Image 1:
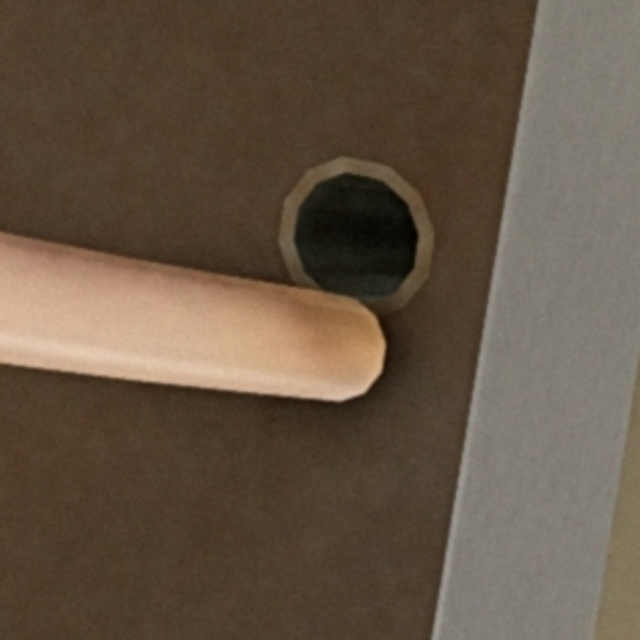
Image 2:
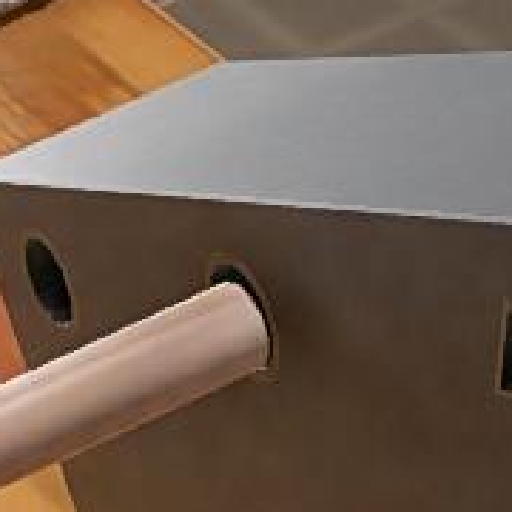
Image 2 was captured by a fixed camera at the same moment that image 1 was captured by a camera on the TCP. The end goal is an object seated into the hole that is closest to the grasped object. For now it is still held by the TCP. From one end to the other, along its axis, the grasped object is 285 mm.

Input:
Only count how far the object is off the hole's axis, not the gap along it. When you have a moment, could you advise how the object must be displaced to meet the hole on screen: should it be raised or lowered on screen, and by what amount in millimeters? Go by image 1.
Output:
Raised, 9.2 mm
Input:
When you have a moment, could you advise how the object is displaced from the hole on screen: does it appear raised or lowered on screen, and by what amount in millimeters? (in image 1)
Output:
Lowered, 9.2 mm
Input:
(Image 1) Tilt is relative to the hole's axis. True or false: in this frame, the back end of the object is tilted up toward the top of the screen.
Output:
True
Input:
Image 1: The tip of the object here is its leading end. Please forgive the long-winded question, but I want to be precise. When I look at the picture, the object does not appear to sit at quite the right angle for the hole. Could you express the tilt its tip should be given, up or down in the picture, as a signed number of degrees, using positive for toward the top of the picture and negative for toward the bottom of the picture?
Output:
+3°
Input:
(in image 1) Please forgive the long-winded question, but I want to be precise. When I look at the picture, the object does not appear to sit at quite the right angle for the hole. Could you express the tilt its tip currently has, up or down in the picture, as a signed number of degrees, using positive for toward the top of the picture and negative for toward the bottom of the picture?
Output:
-3°
